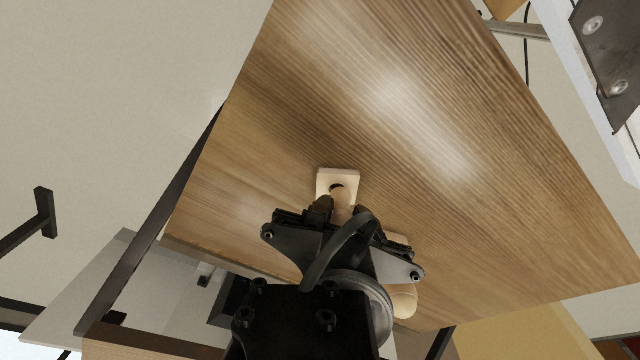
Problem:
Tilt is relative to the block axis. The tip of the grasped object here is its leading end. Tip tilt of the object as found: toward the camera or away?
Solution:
As found, the tip is tilted 24° away from the camera.

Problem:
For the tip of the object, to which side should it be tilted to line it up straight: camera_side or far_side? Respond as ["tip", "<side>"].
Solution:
["tip", "camera_side"]

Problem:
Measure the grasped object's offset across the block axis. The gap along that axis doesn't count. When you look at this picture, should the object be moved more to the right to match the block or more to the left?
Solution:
left
